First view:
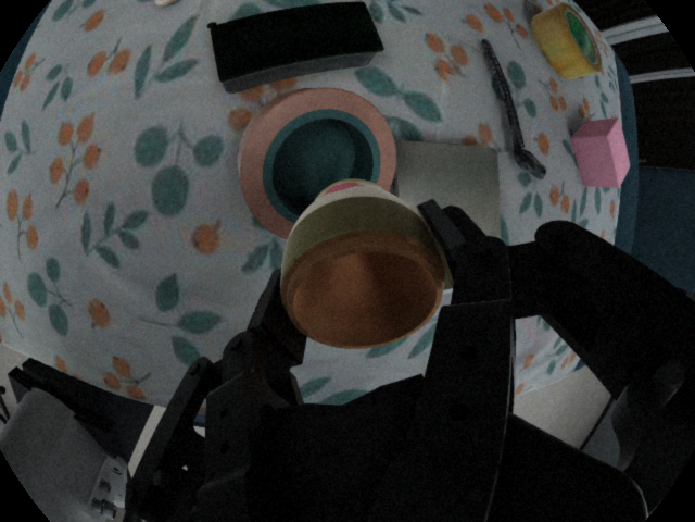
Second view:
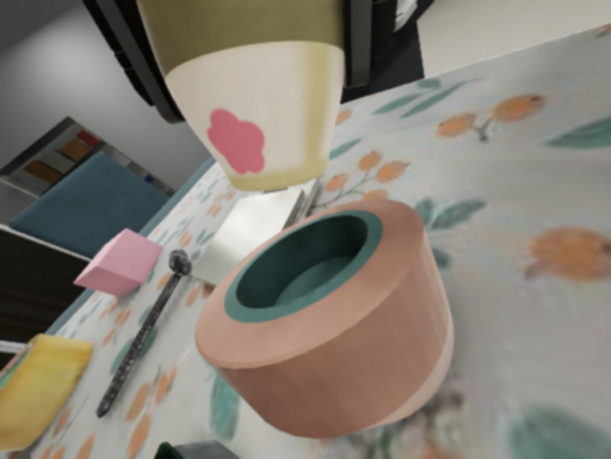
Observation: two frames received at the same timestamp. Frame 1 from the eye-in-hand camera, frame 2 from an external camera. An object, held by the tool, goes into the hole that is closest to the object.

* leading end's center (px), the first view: (352,216)
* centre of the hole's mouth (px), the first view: (325,171)
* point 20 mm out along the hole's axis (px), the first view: (339,183)
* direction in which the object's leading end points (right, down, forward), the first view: [-0.07, -0.65, 0.75]
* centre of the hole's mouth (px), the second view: (299,251)
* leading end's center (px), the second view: (280,175)
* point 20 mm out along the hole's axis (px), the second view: (274,210)
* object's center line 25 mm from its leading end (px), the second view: (266,107)
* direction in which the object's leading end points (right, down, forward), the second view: [0.15, 0.87, 0.47]
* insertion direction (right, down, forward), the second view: [0.46, 0.84, 0.30]
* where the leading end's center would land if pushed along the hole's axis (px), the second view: (311,234)
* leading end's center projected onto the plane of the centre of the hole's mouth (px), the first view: (330,194)
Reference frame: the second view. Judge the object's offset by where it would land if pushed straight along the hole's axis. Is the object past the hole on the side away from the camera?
Yes
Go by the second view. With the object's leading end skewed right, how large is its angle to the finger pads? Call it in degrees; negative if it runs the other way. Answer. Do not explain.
0
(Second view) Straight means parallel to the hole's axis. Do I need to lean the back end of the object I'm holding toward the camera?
No.
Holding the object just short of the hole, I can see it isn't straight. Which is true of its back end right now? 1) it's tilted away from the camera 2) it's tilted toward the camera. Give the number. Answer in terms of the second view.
2
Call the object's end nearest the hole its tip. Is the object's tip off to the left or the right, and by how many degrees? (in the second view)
The left, 16°
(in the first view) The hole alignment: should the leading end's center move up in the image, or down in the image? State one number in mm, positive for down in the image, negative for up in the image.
-14.1
